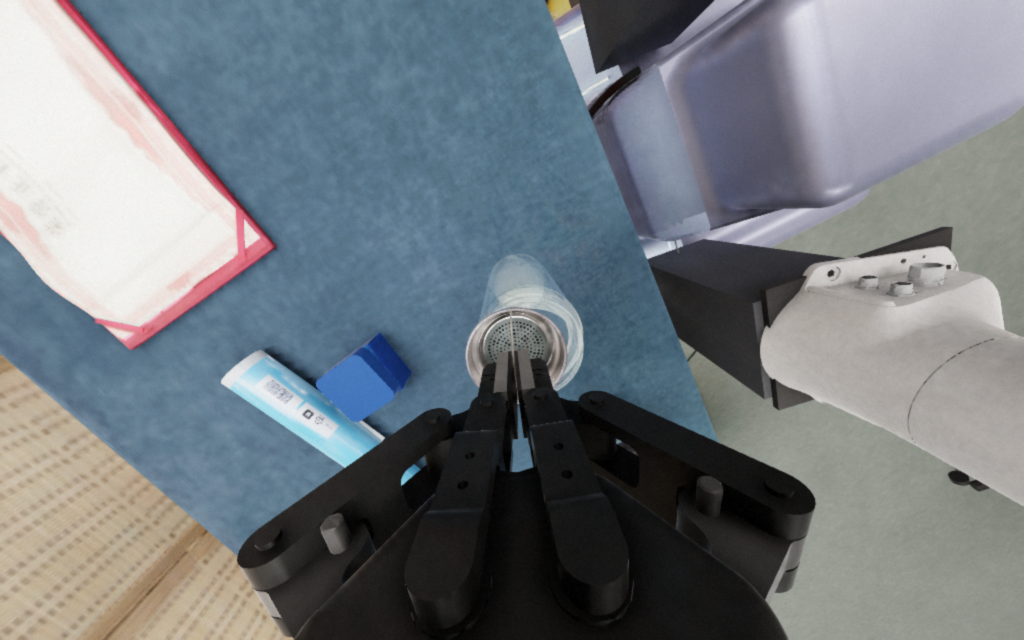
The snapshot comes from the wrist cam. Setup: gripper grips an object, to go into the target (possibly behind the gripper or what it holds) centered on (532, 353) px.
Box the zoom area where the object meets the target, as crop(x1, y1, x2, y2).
crop(390, 280, 590, 480)
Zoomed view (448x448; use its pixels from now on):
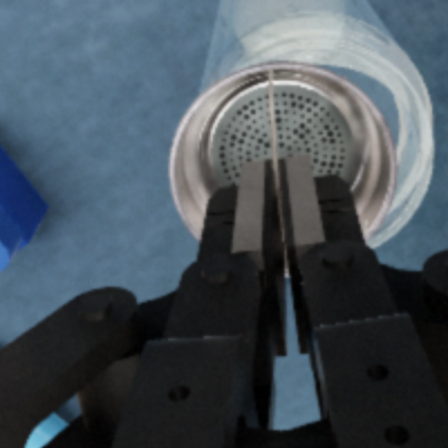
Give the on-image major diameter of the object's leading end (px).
176
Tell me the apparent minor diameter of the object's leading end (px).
166
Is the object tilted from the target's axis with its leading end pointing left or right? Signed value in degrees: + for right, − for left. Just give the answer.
0.8
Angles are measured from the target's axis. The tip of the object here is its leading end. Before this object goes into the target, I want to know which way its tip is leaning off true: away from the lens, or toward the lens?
Away from the lens
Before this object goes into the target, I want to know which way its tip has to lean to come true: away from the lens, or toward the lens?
Toward the lens
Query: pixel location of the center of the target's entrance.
(319, 163)
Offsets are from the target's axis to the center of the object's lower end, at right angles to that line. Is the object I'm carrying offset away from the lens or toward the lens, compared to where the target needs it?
It's offset toward the lens.
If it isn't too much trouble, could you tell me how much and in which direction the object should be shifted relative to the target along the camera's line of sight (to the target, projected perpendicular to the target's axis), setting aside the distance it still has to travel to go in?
6.6 mm away from the camera
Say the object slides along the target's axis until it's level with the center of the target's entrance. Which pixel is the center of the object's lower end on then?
(281, 145)
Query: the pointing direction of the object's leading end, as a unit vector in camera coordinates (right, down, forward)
[0.00, -0.24, 0.97]
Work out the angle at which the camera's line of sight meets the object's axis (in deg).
18.9
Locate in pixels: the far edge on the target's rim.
(333, 252)
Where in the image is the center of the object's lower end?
(282, 152)
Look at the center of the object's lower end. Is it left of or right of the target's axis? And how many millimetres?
8.7 mm left
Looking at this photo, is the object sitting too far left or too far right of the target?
It's sitting too far left.
